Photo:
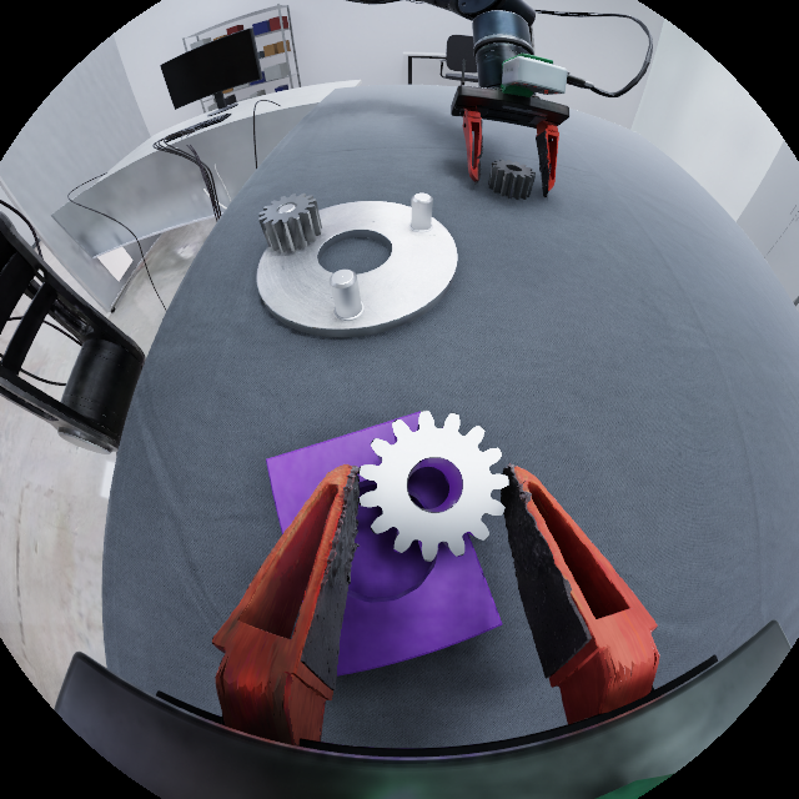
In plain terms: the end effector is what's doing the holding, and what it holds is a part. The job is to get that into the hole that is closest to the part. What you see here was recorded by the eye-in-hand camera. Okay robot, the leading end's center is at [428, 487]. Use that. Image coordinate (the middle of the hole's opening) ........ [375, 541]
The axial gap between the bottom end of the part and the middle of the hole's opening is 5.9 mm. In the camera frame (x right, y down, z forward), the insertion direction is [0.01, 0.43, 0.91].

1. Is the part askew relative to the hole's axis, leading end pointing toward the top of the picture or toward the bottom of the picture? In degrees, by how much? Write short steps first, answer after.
Leading end at [428, 487]
20 mm back along its center line: [433, 485]
If it were straight, that would be at [433, 476]
The difference has a component of 8.8 px toward the bottom of the picture
At about 3.37 px/mm, that's 8.8 / 3.37 = 2.6 mm
Its rear end leans asin(2.6 / 20) = 7° that way, so its leading end points toward the top of the picture
Answer: 7 deg up
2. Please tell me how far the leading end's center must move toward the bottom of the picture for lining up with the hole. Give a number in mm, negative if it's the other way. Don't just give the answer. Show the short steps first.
Leading end at [428, 487], hole at [375, 541]
Gap along the axis ≈ 5.9 mm
Pushed straight in, it lands at [426, 490]
Its miss has a component of 50.7 px toward the top of the picture
Scale that way ≈ 2.71 px/mm
Offset = 50.7 / 2.71 = 18.7 mm
Answer: 18.7
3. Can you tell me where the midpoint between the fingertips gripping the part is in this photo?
[431, 483]
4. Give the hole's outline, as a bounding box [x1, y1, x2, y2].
[313, 479, 438, 601]
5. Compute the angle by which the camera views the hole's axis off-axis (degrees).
5
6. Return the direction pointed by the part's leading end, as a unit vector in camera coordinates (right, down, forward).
[0.01, 0.30, 0.95]
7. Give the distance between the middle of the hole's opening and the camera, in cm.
11.8 cm
